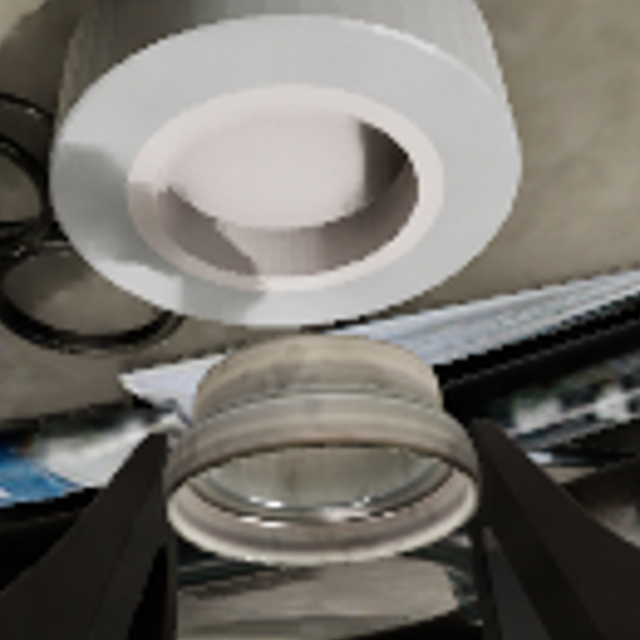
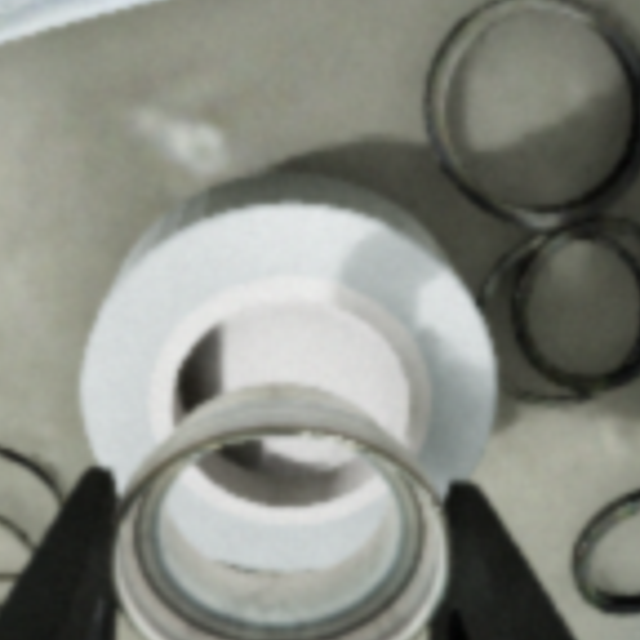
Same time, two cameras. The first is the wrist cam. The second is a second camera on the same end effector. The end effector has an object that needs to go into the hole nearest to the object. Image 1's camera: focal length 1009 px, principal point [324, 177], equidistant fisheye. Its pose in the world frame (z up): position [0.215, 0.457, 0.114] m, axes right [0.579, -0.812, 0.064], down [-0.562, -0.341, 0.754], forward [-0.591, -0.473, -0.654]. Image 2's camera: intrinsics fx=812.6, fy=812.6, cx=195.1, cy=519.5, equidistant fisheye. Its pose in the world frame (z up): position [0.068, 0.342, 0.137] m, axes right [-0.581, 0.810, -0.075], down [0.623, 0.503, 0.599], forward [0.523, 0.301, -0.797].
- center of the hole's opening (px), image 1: [286, 200]
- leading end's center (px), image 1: [316, 397]
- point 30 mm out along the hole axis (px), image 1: [295, 371]
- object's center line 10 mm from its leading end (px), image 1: [320, 461]
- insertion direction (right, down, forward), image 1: [-0.06, -0.75, 0.65]
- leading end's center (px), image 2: [278, 491]
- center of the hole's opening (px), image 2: [290, 411]
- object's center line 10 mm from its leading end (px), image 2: [279, 538]
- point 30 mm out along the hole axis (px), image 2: [295, 515]
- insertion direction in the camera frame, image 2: [0.08, -0.60, 0.80]
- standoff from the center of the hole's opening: 31.5 mm
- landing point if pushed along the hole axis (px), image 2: [276, 384]
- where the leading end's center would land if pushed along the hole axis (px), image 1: [304, 220]

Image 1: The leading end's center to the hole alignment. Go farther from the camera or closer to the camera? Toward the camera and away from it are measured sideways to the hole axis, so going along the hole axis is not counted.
closer

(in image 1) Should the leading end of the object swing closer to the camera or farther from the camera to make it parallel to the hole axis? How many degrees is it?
0.7° closer

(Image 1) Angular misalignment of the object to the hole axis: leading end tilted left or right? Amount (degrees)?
0.6° right

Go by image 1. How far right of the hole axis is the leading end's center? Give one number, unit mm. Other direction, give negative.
2.7

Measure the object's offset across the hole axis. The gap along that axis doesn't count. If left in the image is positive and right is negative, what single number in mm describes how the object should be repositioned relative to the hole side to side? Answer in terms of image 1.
+2.7 mm
